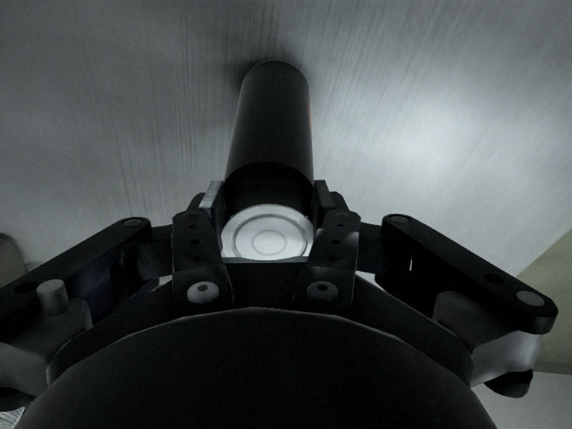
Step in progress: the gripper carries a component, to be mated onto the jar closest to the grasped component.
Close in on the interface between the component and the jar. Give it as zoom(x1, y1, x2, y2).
zoom(120, 100, 320, 300)
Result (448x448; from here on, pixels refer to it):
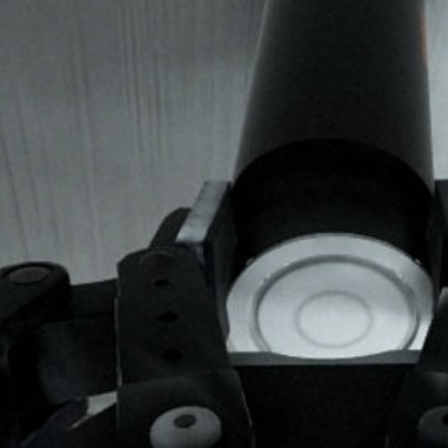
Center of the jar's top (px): [331, 220]
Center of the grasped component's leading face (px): [333, 276]
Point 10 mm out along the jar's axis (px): [328, 258]
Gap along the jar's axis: 5 mm
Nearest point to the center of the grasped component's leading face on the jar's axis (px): [330, 240]
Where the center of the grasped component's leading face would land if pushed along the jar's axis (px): [335, 255]
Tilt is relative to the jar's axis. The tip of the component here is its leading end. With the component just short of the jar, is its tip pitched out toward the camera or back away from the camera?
Back away from the camera
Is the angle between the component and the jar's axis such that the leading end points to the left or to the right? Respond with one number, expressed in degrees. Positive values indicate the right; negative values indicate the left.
-3.0
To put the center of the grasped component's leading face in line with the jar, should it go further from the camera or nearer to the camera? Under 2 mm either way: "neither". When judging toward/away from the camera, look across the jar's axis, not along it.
Nearer
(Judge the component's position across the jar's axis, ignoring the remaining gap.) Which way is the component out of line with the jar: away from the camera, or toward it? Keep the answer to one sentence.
It is out of line away from the camera.
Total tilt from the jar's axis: 9.0°
